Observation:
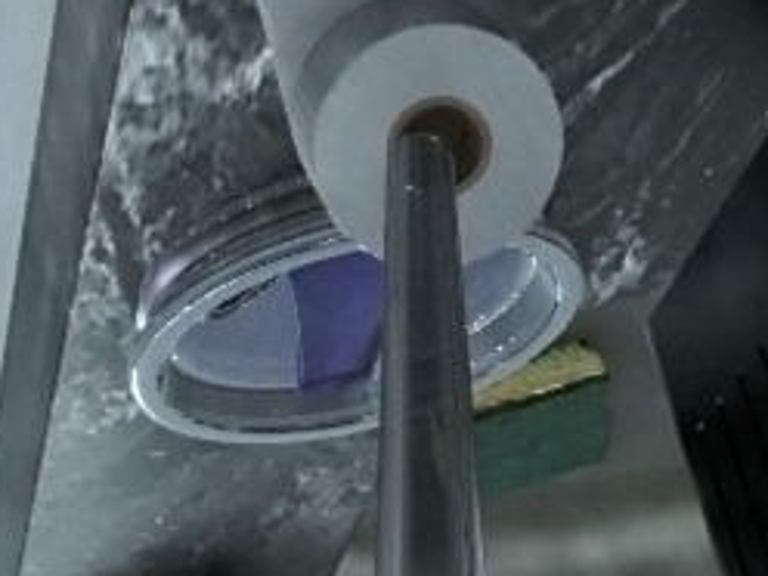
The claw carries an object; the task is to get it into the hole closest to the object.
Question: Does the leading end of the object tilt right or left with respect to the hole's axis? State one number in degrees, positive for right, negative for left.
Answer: 11
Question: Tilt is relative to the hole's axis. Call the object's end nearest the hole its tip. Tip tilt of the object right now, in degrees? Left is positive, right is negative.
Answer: -11°
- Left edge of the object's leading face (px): [385, 164]
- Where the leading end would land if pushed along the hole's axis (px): [410, 150]
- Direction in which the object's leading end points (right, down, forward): [0.06, -0.18, 0.98]
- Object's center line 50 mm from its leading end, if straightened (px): [505, 289]
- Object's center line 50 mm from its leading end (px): [422, 277]
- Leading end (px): [419, 164]
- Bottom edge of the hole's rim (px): [438, 190]
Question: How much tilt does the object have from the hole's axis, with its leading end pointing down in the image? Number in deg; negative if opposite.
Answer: 2
